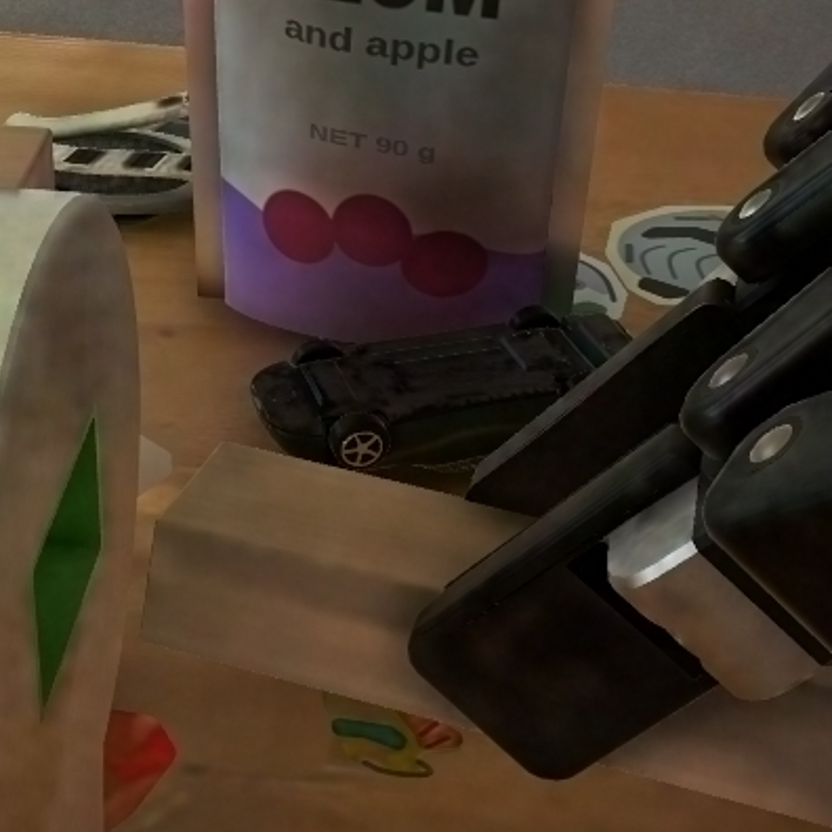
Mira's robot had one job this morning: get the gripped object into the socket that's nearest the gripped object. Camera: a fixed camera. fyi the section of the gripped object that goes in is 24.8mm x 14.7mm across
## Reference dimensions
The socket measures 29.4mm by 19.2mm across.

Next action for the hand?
Swing the gripped object's tail end 9° up in the image and 4° farther from the camera, pivoting on its leading end. Roll it 13° counterclockwise, as seen from its tail end. Move the gripped object 4 mm down in the image. Then guide it straight in.
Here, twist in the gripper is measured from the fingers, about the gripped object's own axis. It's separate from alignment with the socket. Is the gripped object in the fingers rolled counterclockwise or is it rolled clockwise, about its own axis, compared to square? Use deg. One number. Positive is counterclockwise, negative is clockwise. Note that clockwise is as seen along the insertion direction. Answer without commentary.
-10
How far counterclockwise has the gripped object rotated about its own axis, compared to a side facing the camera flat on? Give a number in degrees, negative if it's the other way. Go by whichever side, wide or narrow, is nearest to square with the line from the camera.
27
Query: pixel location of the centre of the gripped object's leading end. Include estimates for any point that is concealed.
[181, 536]
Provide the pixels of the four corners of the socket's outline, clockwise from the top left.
[94, 414], [101, 546], [43, 712], [32, 573]
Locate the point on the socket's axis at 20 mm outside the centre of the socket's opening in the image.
[247, 576]
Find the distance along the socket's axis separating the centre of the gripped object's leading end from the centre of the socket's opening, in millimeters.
12 mm
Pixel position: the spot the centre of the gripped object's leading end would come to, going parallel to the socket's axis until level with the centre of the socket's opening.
[71, 525]
